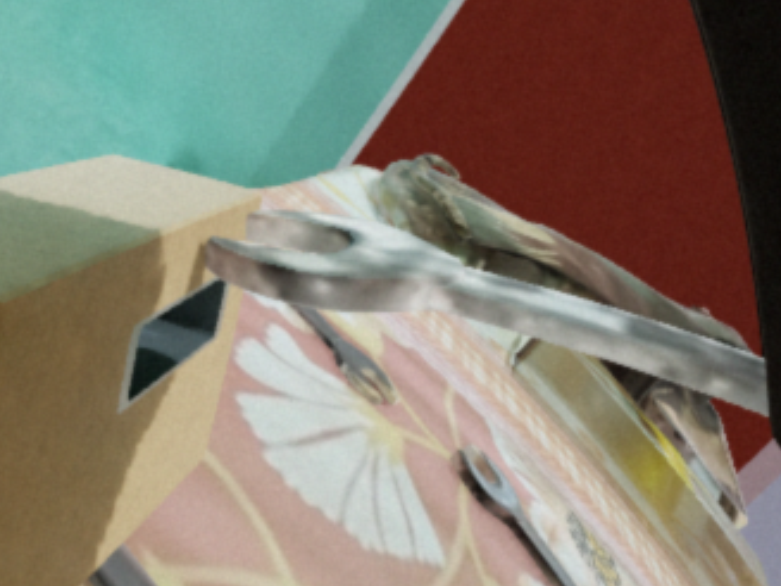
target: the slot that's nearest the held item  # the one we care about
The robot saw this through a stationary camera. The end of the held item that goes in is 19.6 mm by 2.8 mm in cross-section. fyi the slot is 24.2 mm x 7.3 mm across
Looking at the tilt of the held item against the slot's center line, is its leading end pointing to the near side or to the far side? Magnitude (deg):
Far side, 9°
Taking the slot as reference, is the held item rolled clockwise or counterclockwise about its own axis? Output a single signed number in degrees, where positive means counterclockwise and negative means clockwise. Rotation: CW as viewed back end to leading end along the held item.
7
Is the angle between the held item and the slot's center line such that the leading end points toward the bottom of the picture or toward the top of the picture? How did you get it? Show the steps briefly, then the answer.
Leading end at (228, 236)
30 mm back along its center line: (559, 317)
If it were straight, that would be at (549, 350)
The difference has a component of 29.9 px toward the top of the picture
At about 12.29 px/mm, that's 29.9 / 12.29 = 2.4 mm
Its back end leans asin(2.4 / 30) = 5° that way, so its leading end points toward the bottom of the picture
So: Down
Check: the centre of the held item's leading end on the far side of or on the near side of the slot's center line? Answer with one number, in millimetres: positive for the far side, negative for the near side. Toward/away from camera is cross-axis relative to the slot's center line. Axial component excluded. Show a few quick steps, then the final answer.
Leading end at (228, 236), slot at (182, 332)
Gap along the axis ≈ 3.5 mm
Pushed straight in, it lands at (192, 226)
Its miss has a component of 19.0 px to the near side
Scale that way ≈ 3.08 px/mm
Offset = 19.0 / 3.08 = 6.2 mm
So: -6.2
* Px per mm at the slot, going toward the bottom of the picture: 10.1
